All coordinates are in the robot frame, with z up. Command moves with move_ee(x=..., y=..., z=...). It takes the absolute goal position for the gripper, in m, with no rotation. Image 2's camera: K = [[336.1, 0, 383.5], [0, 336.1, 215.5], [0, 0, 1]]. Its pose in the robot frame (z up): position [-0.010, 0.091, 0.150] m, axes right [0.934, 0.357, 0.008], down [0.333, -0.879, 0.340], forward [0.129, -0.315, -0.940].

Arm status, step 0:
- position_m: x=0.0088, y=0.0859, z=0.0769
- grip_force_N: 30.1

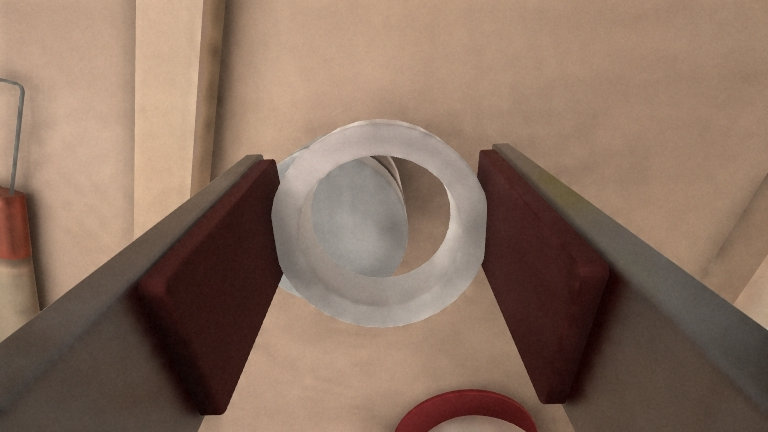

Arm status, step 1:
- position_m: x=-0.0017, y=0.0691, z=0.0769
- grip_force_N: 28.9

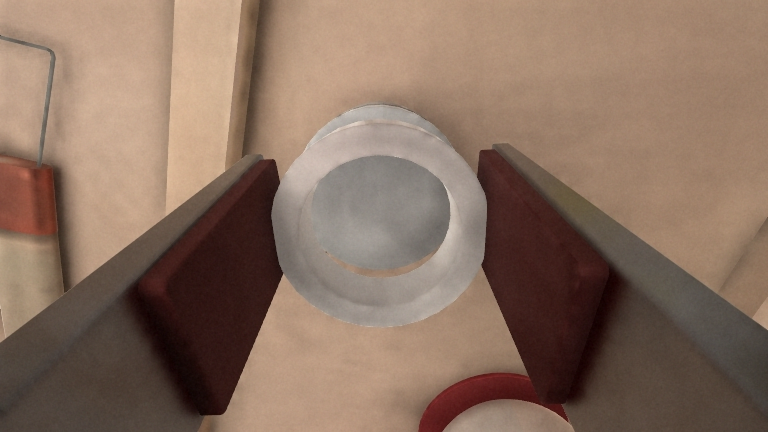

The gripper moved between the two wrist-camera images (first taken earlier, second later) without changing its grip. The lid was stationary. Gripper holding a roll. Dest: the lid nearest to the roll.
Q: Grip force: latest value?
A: 28.9 N

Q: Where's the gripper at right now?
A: x=-0.0017, y=0.0691, z=0.0769

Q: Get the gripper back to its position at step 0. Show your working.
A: Now at x=-0.0017, y=0.0691, z=0.0769
Move by x=0.0105, y=0.0168, z=0.0000
x: -0.0017 + 0.0105 = 0.0088
y: 0.0691 + 0.0168 = 0.0859
z: 0.0769 + 0.0000 = 0.0769
So: move_ee(x=0.0088, y=0.0859, z=0.0769)
